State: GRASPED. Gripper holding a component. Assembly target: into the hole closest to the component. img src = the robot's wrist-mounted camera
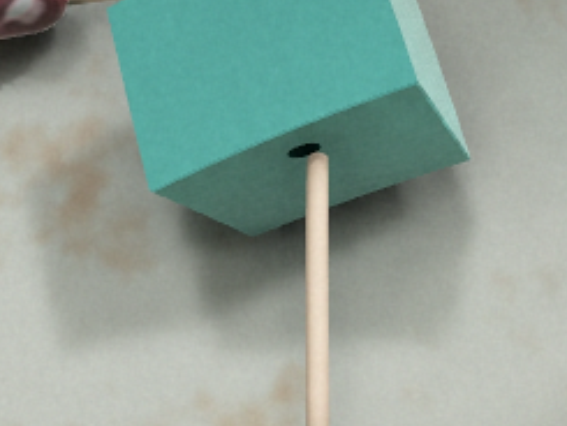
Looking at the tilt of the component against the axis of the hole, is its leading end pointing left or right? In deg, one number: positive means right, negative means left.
12
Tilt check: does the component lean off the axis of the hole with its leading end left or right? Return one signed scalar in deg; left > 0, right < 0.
-12
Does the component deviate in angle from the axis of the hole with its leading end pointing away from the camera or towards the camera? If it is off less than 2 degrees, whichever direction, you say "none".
Away
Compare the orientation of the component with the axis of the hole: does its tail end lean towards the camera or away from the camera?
Towards
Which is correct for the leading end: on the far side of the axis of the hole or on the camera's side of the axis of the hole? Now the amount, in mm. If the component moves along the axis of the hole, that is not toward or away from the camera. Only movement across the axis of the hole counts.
Camera's side, 1.7 mm
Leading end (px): (317, 156)
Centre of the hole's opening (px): (304, 150)
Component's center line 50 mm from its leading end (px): (323, 379)
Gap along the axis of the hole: 2.9 mm
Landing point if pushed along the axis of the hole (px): (313, 144)
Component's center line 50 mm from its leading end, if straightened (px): (381, 384)
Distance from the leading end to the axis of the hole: 2.8 mm
